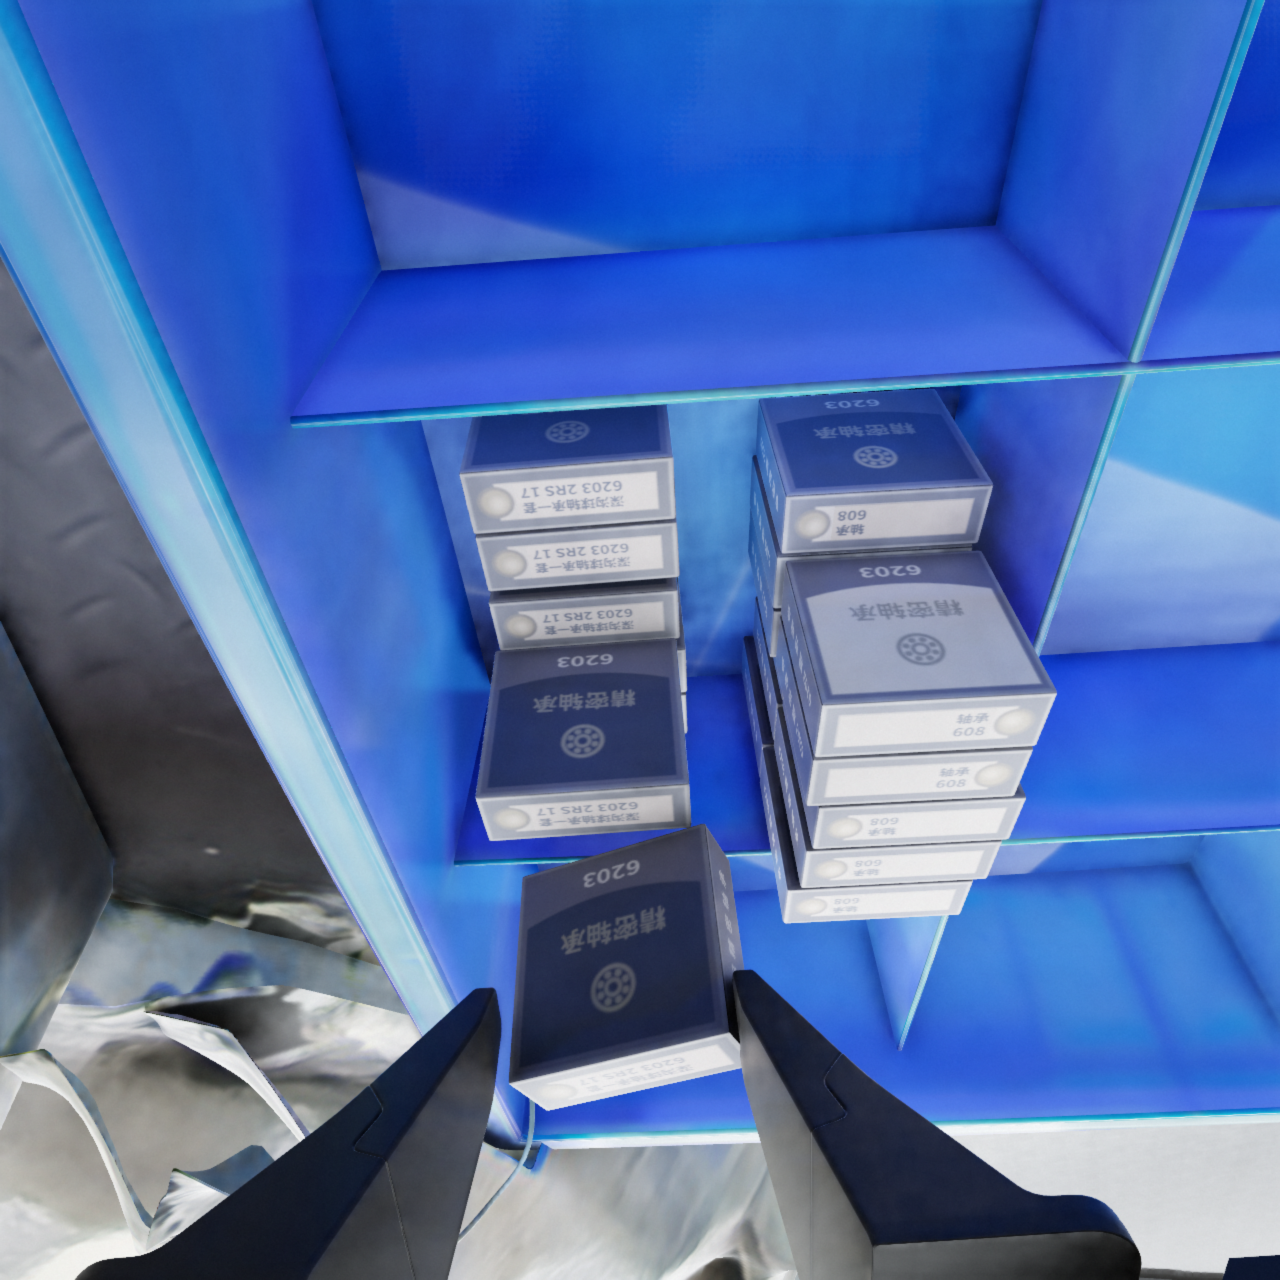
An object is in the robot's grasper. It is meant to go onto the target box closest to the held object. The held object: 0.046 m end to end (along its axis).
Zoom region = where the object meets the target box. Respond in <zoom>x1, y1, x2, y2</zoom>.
<zoom>400, 560, 990, 1150</zoom>
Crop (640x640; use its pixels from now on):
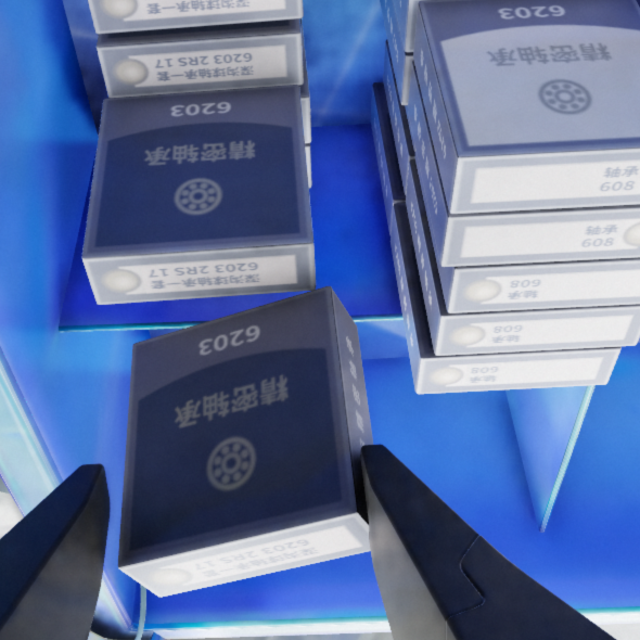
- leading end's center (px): (244, 333)
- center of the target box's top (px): (221, 174)
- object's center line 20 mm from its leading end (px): (247, 422)
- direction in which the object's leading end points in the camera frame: [-0.04, -0.66, 0.75]
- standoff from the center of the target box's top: 0.047 m
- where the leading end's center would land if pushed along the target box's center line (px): (241, 168)
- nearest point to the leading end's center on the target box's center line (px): (221, 339)
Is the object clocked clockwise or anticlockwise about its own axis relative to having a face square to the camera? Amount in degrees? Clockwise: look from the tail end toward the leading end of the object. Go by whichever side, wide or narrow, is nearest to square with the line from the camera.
23° anticlockwise
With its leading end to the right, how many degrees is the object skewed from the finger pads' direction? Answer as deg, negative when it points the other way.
0
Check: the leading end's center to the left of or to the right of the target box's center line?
right
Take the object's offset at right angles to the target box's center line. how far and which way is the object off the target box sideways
5 mm right
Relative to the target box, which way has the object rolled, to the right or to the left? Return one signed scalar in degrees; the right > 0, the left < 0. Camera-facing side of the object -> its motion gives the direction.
-20
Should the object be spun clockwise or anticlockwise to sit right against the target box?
clockwise
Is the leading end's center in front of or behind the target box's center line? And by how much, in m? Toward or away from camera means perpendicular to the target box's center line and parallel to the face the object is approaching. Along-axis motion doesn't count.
0.002 m in front
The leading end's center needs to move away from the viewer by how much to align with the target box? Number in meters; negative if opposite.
0.002
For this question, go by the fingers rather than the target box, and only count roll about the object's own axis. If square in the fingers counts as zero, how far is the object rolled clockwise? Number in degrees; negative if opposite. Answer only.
-20
